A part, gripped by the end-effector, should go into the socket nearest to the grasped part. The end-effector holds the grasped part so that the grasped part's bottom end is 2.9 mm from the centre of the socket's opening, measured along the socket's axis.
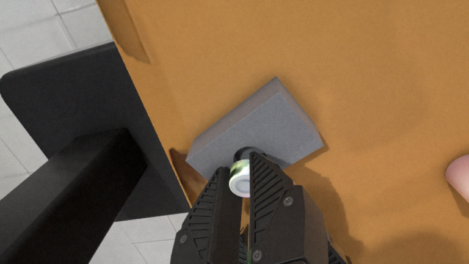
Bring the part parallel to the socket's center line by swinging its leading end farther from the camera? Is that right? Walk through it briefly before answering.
If it were straight, the part would be seen about 39° from end-on
It's seen about 45° from end-on
Its rear end leans 45 - 39 = 6° farther from the camera, so its leading end points closer to the camera
Answer: yes

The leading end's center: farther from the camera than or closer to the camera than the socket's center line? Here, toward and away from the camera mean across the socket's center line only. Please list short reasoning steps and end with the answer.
Leading end at (247, 170), socket at (250, 160)
Gap along the axis ≈ 2.9 mm
Pushed straight in, it lands at (247, 167)
Its miss has a component of 7.3 px farther from the camera
Scale that way ≈ 1.14 px/mm
Offset = 7.3 / 1.14 = 6.4 mm
Answer: farther
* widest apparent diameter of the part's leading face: 33 px
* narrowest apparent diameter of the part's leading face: 23 px
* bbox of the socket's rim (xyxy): [233, 146, 267, 174]
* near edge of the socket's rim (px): (251, 146)
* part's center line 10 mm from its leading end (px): (246, 181)
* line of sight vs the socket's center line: 37 degrees
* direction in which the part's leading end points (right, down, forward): [0.07, -0.59, 0.80]
